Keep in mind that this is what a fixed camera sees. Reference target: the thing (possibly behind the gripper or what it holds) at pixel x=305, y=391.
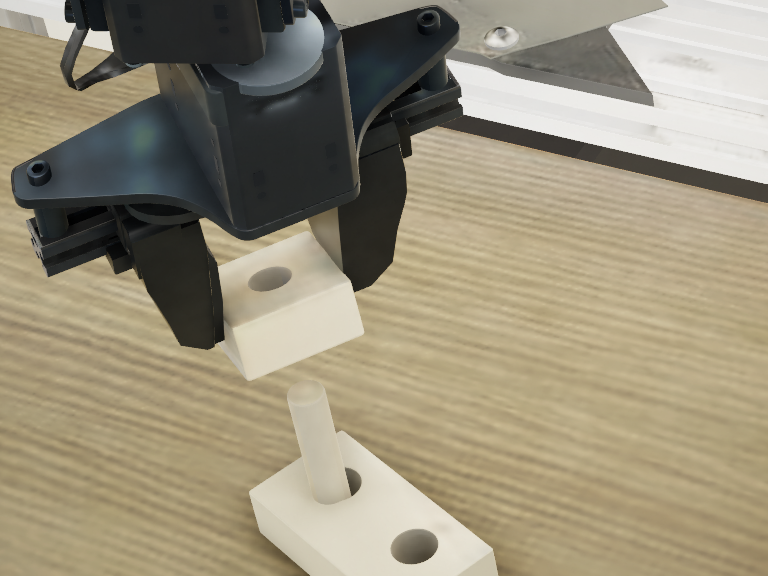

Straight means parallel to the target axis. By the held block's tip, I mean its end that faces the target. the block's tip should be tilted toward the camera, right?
no
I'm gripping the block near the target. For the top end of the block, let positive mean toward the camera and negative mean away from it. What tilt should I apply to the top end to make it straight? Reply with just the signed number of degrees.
11
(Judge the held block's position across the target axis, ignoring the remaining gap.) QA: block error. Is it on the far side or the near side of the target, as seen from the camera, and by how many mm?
Far side, 4 mm
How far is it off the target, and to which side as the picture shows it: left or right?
1 mm to the left
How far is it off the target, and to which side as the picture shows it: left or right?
1 mm to the left
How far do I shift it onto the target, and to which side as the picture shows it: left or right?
1 mm to the right
